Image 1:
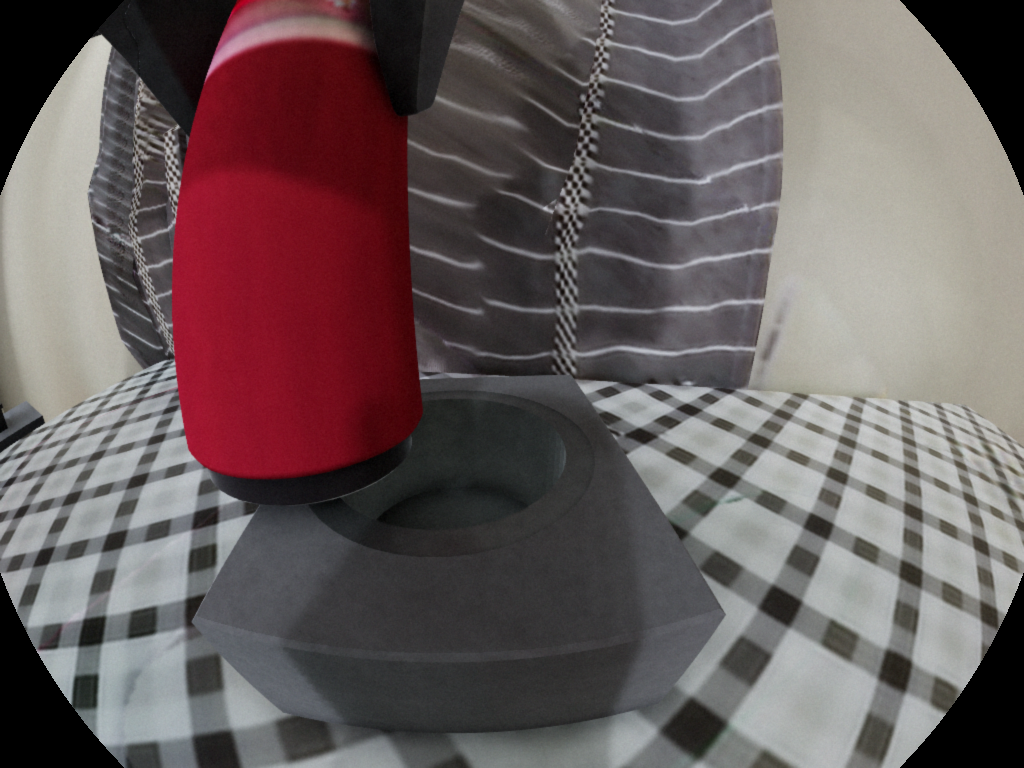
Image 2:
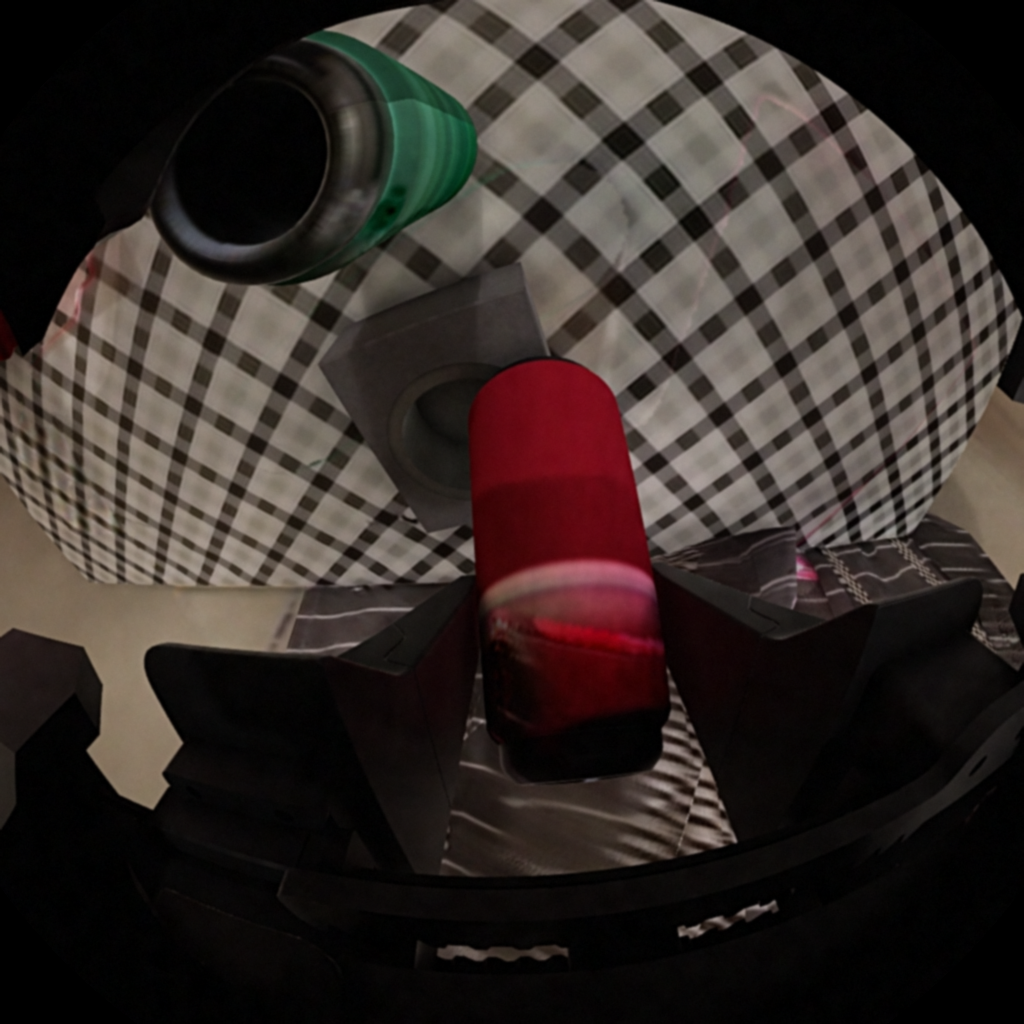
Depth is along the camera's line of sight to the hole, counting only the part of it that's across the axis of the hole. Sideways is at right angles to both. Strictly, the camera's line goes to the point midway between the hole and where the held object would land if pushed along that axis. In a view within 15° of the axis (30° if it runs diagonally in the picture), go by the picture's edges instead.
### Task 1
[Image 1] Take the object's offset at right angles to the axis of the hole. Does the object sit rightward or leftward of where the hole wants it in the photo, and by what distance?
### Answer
Leftward, 29.4 mm
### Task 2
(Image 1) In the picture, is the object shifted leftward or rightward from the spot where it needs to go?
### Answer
It's shifted leftward.
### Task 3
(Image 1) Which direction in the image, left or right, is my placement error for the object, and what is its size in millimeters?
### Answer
Left, 29.4 mm
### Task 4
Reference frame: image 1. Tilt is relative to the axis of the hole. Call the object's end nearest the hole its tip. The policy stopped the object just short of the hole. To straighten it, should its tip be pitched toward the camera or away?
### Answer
Its tip should be pitched away from the camera.
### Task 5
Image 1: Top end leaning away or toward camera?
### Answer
away
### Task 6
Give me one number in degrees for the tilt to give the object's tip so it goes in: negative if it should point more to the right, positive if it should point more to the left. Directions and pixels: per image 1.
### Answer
-3°
